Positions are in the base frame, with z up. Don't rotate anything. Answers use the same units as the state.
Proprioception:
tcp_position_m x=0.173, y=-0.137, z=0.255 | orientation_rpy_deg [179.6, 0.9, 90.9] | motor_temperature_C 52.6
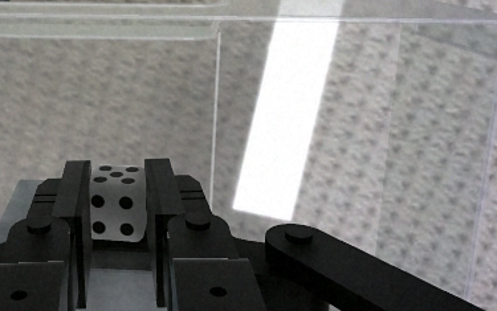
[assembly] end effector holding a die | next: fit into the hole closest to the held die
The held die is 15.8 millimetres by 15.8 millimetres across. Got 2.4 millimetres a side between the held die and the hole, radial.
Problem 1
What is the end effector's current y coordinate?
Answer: -0.137
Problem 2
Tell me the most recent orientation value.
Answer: [179.6, 0.9, 90.9]
